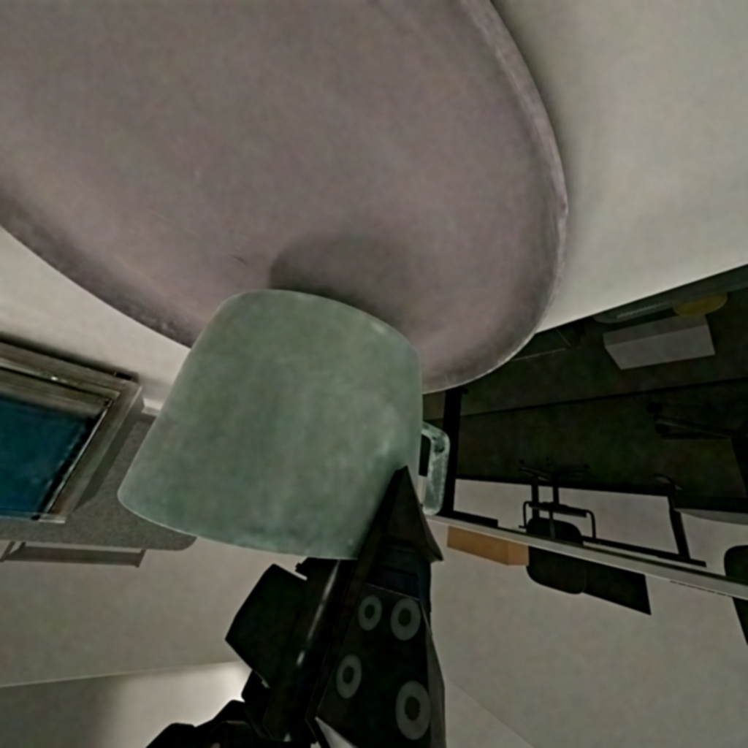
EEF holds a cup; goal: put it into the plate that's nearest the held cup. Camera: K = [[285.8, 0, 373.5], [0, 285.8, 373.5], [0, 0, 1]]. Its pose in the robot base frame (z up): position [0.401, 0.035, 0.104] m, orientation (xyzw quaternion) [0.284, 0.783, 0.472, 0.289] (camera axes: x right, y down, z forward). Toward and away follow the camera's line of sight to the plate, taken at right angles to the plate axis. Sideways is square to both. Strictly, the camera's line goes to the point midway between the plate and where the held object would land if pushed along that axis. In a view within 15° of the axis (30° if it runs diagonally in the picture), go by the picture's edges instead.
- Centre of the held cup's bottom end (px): [324, 344]
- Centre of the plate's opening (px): [277, 308]
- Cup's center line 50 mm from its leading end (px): [299, 431]
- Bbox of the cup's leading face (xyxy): [226, 286, 416, 376]
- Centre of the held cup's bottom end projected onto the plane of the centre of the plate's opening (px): [329, 325]
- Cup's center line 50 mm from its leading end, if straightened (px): [299, 430]
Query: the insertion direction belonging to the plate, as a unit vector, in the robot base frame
[0.00, 0.00, -1.00]
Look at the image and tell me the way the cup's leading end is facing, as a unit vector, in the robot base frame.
[-0.08, -0.05, -1.00]
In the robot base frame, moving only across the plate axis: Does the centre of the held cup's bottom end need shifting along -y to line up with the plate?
Yes
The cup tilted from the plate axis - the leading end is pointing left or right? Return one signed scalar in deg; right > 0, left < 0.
-1
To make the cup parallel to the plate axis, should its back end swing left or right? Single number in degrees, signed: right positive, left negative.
-1
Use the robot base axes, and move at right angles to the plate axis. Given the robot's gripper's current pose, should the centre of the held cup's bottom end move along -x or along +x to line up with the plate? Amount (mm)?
+x, 12.6 mm
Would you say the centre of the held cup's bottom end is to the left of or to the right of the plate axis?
Right
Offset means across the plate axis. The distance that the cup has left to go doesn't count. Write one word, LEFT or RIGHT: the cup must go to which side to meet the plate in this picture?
LEFT
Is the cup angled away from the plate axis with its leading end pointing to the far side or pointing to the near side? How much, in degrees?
Near side, 5°
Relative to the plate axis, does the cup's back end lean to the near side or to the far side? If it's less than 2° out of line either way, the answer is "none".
Far side
